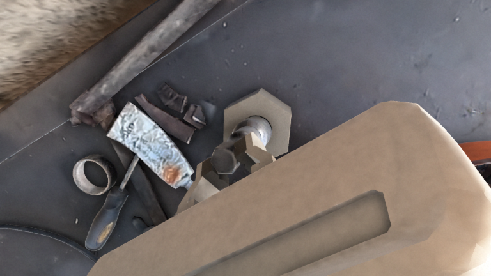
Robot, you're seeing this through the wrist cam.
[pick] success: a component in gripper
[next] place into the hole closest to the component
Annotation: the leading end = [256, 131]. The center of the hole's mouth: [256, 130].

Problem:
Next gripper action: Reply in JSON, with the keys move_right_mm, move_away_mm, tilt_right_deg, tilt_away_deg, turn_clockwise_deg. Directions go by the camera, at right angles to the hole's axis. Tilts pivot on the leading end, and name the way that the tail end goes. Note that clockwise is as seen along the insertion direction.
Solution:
{"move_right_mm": -0.3, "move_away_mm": 0.0, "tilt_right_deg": 7, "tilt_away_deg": 3, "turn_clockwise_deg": 0}
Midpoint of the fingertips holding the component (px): [230, 153]
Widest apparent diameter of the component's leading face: 32 px
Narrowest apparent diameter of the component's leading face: 30 px
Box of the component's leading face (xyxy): [240, 116, 271, 147]
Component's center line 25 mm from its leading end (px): [251, 136]
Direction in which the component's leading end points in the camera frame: [0.22, -0.19, 0.96]
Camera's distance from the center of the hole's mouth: 28.2 cm
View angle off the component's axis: 15°
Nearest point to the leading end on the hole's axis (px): [255, 131]
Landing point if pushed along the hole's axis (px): [256, 131]
